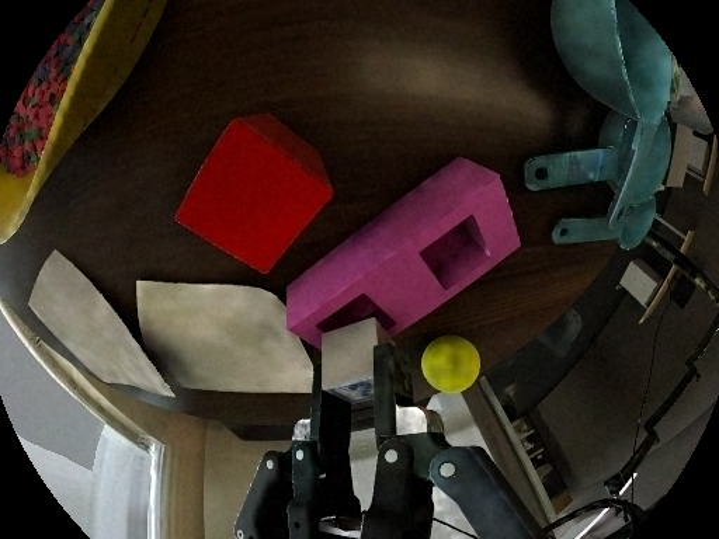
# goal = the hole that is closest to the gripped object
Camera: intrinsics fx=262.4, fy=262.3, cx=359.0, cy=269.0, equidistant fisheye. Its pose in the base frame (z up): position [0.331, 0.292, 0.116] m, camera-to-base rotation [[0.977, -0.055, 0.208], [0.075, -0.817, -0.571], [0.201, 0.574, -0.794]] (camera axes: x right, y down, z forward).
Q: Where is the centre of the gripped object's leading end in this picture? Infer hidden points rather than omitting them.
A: (360, 338)

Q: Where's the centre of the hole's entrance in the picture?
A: (357, 325)

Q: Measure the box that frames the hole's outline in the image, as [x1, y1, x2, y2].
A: [314, 292, 397, 351]

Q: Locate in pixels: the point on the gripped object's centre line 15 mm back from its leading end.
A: (363, 365)

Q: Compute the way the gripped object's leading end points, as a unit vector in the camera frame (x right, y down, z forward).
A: [-0.09, -0.69, 0.72]

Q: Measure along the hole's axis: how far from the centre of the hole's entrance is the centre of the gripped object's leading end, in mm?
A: 3.1 mm

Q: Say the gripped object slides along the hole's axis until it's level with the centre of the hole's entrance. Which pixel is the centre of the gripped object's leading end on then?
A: (358, 333)

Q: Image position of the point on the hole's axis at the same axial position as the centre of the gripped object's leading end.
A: (359, 330)

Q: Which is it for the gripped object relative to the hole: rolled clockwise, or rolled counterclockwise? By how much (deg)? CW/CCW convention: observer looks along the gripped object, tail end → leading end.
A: 10 degrees clockwise

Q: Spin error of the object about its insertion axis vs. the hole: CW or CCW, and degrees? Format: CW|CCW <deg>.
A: CW 10

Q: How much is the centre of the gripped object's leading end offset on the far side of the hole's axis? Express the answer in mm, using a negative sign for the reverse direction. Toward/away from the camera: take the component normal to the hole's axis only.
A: 6.6

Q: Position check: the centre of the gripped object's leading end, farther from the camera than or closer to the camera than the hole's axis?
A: Farther

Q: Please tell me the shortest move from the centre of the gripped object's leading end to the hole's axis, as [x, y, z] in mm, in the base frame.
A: [-1.0, 6.6, 0.0]

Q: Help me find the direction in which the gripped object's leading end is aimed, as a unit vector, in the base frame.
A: [0.10, 0.14, -0.98]

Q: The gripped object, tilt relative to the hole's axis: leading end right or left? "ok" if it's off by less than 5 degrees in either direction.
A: Right

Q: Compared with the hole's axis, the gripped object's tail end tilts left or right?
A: Left

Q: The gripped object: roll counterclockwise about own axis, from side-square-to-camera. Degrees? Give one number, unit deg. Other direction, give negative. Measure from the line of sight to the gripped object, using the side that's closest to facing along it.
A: 22

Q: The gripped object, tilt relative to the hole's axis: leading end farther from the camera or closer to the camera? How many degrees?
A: 7 degrees closer

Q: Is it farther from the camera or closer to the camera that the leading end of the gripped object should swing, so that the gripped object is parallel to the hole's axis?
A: Farther

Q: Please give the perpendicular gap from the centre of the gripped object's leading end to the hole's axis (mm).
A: 6.6
